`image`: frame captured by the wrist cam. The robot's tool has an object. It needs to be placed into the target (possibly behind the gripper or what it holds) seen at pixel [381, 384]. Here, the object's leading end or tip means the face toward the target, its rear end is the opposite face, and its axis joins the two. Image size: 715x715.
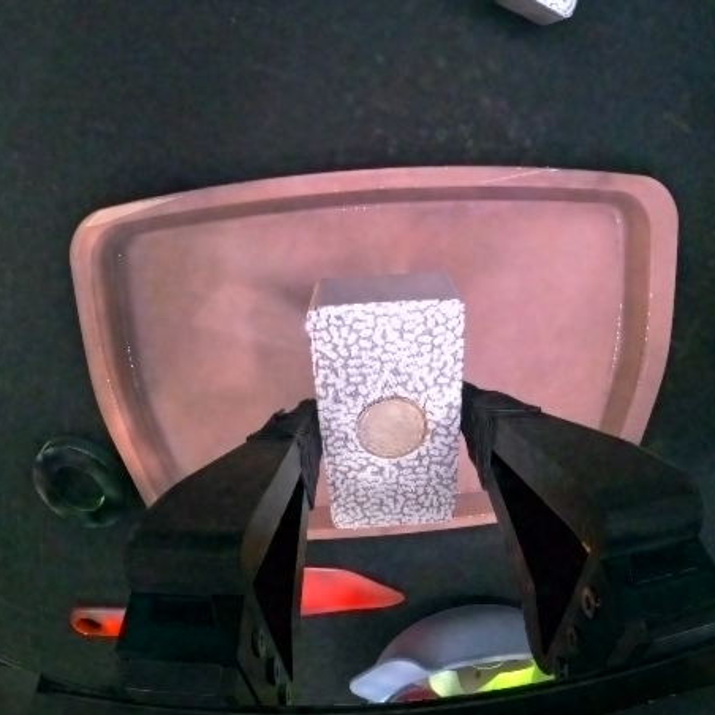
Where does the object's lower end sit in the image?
(387, 389)

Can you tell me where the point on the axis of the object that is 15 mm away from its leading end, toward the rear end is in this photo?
(390, 418)

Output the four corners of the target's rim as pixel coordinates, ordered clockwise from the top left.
(71, 232), (659, 196), (604, 493), (163, 530)

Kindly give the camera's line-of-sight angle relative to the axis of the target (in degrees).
29.7°

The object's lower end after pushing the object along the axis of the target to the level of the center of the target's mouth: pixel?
(379, 344)

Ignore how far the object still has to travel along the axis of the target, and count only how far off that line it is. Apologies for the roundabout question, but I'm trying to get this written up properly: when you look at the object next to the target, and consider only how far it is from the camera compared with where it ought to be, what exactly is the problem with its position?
It's too close to the camera

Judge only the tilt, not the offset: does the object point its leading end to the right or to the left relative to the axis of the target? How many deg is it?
right, 1.6°

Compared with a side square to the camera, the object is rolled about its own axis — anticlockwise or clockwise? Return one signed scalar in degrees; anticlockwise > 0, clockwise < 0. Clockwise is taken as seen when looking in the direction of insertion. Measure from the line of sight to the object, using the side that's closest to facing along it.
-3.7
